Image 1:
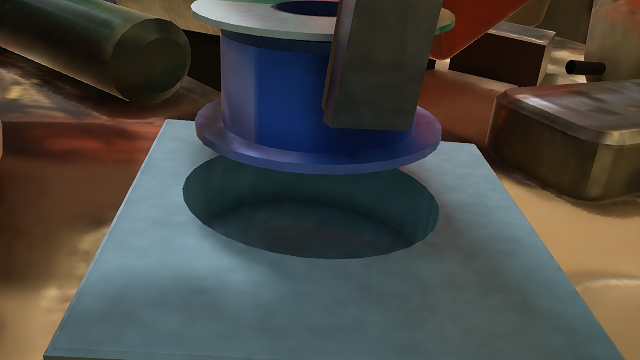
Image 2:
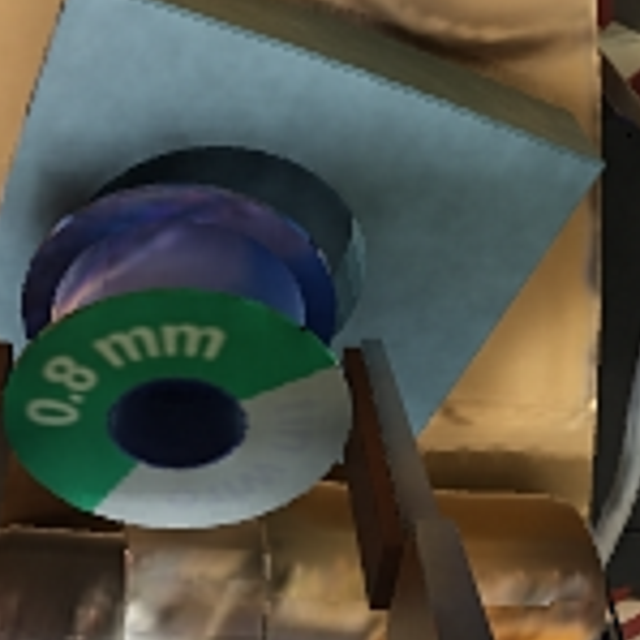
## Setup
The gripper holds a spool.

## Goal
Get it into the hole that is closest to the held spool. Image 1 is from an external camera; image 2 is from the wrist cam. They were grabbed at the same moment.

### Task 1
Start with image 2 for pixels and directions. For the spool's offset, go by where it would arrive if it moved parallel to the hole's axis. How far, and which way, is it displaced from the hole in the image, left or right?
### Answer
6.8 mm left
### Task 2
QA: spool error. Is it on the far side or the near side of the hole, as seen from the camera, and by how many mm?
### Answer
Near side, 3.3 mm
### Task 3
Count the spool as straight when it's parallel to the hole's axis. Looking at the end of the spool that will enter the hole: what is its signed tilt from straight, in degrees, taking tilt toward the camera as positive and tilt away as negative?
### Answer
3°
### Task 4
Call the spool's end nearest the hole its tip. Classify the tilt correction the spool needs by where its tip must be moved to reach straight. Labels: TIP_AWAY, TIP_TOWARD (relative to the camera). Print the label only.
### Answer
TIP_AWAY
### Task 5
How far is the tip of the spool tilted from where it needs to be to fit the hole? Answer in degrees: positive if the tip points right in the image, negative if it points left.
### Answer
+2°
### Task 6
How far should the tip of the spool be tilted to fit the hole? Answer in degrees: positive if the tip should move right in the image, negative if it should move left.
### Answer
-2°
